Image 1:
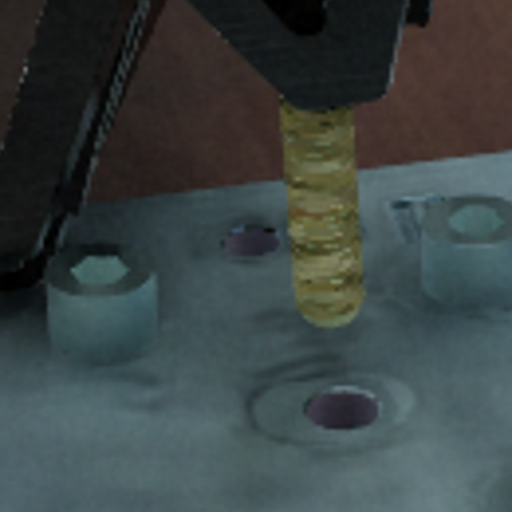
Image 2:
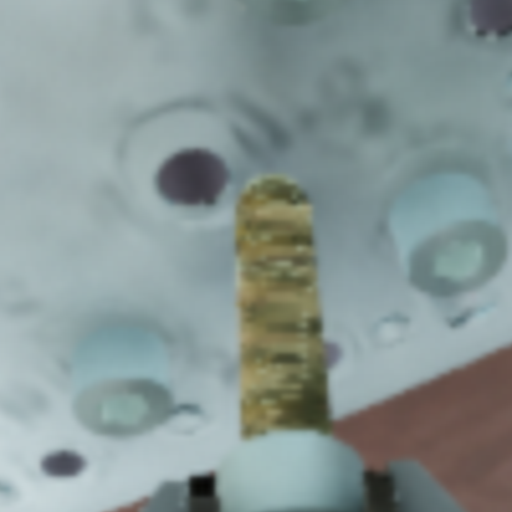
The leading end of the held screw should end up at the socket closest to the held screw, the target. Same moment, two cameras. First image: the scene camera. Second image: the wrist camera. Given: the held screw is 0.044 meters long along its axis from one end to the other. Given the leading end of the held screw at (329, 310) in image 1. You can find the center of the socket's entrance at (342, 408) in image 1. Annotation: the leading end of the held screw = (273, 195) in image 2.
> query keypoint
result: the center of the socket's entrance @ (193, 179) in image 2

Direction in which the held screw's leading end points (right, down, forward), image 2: [-0.06, -0.63, 0.78]
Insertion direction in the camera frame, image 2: [-0.17, -0.62, 0.76]
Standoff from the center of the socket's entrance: 7.7 mm
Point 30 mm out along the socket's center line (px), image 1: (337, 174)
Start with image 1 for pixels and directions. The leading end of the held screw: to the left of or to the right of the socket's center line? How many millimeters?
Left, 1.2 mm
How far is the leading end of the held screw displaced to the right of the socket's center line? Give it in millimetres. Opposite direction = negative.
-1.2
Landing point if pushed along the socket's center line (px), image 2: (263, 149)
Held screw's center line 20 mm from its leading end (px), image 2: (282, 336)
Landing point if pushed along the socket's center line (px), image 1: (331, 368)
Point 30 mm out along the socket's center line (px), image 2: (226, 387)
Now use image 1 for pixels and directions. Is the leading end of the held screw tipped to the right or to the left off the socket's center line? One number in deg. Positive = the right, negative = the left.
2
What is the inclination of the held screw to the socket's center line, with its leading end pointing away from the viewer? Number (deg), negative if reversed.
6
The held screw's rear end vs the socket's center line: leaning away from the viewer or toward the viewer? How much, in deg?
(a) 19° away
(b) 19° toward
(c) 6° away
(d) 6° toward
d
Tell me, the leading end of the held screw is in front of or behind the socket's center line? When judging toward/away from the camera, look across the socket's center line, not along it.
Behind
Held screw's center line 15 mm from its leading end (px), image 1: (322, 202)
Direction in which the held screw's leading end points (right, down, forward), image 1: [0.06, 0.77, 0.63]
